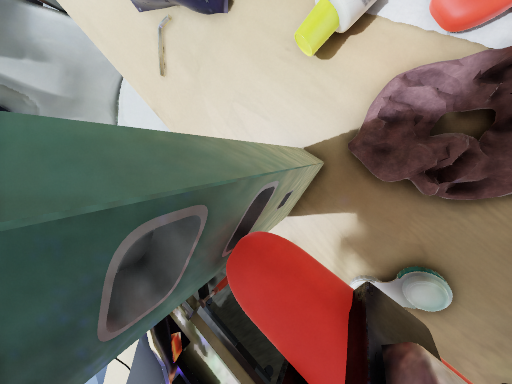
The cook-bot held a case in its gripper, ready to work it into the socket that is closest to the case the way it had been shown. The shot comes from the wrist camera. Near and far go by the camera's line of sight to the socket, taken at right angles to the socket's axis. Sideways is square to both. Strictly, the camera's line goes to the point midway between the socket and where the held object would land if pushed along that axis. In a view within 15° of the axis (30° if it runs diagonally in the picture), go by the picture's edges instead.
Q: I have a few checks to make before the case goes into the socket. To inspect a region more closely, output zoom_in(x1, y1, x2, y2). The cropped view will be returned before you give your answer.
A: zoom_in(90, 94, 380, 384)
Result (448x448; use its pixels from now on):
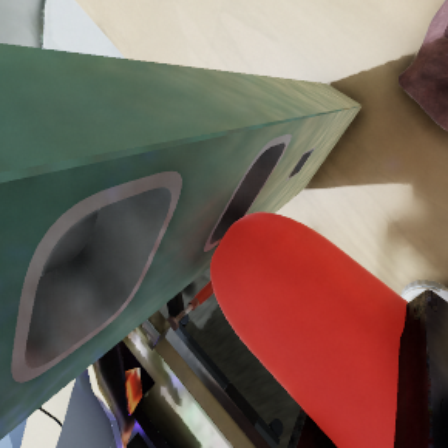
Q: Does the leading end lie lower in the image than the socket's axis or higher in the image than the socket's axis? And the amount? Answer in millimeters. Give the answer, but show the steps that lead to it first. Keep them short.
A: Leading end at [226, 237], socket at [247, 195]
Gap along the axis ≈ 2.5 mm
Pushed straight in, it lands at [220, 231]
Its miss has a component of 44.7 px down in the image
Scale that way ≈ 3.37 px/mm
Offset = 44.7 / 3.37 = 13.3 mm
Answer: Lower, 13.3 mm
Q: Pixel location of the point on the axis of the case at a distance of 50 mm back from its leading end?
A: [371, 372]
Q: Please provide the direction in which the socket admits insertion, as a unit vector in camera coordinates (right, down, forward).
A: [-0.74, -0.59, 0.32]
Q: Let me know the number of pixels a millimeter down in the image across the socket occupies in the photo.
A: 3.3
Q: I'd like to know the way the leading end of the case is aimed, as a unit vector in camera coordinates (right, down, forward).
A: [-0.76, -0.58, 0.30]
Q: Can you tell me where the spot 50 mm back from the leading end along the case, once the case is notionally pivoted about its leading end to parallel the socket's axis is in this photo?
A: [370, 376]
